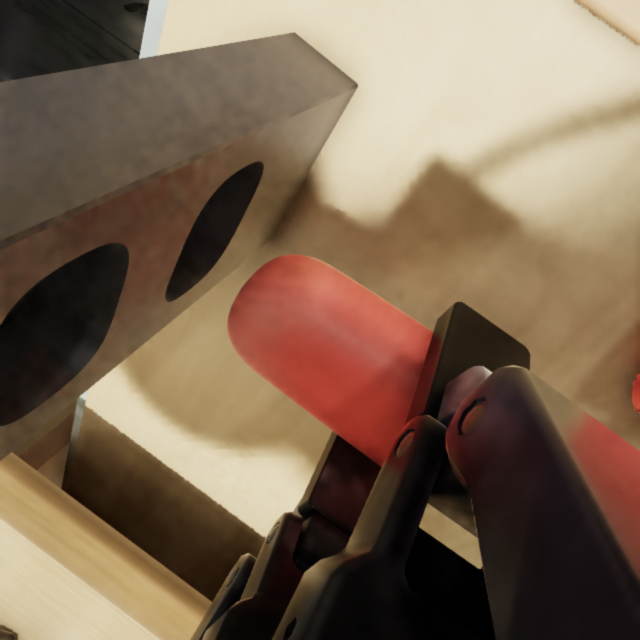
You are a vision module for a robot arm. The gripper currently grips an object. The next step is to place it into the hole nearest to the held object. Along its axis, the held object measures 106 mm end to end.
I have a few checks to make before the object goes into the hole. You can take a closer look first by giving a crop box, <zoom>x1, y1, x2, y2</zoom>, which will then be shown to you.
<zoom>90, 0, 480, 390</zoom>
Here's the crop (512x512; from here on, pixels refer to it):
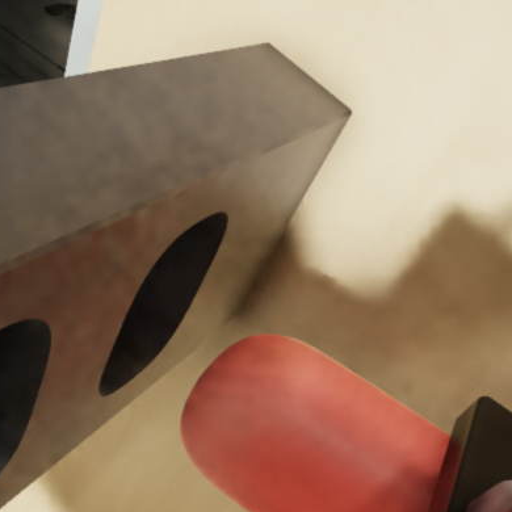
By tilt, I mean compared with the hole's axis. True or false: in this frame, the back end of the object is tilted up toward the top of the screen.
True
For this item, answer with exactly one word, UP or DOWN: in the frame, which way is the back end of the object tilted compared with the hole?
UP
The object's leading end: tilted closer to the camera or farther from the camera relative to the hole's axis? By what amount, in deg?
4 degrees closer
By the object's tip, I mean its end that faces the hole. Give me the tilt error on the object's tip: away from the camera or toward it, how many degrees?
Toward the camera, 4°
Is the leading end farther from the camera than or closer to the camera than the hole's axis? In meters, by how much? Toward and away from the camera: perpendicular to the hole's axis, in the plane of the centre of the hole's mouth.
0.0087 m farther
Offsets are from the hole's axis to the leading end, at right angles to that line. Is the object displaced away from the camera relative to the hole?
Yes
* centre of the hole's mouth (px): (162, 310)
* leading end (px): (201, 376)
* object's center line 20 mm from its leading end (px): (289, 439)
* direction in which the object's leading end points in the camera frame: [-0.81, -0.58, -0.08]
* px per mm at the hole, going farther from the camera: 1.6
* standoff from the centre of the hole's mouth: 0.0109 m
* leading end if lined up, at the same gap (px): (212, 350)
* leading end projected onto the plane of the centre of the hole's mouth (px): (155, 339)
